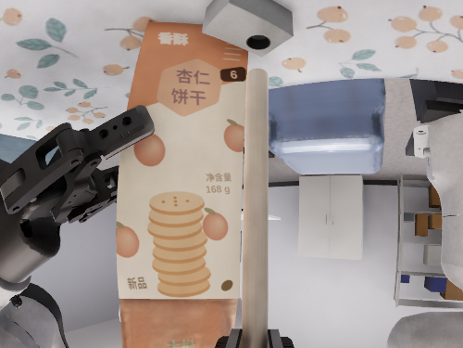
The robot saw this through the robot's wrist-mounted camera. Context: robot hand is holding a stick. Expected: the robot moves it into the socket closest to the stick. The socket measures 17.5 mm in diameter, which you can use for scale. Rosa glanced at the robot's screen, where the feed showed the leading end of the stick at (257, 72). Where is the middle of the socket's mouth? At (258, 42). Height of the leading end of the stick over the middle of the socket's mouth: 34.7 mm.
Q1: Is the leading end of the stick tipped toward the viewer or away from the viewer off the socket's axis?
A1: Away
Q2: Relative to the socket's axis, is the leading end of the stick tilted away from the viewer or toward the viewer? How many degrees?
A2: 6 degrees away
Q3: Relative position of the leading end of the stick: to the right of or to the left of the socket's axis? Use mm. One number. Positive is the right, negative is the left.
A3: 0.2
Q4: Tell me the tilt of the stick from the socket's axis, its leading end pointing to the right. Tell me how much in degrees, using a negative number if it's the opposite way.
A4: -1
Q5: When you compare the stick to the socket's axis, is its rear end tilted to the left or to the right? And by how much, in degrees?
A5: 1 degree right
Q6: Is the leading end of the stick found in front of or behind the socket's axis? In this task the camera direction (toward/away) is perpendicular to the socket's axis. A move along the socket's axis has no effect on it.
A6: In front
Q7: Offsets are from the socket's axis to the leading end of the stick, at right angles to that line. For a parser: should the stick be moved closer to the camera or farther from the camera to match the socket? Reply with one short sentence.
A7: It should be moved farther from the camera.
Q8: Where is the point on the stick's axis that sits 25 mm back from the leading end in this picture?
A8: (257, 97)
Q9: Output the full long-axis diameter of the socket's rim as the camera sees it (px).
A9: 22
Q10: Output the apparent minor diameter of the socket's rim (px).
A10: 13
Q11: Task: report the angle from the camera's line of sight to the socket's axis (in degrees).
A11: 47
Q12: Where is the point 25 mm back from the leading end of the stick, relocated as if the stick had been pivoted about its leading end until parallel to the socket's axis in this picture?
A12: (256, 99)
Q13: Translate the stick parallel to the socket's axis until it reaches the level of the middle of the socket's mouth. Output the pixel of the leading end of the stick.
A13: (258, 39)
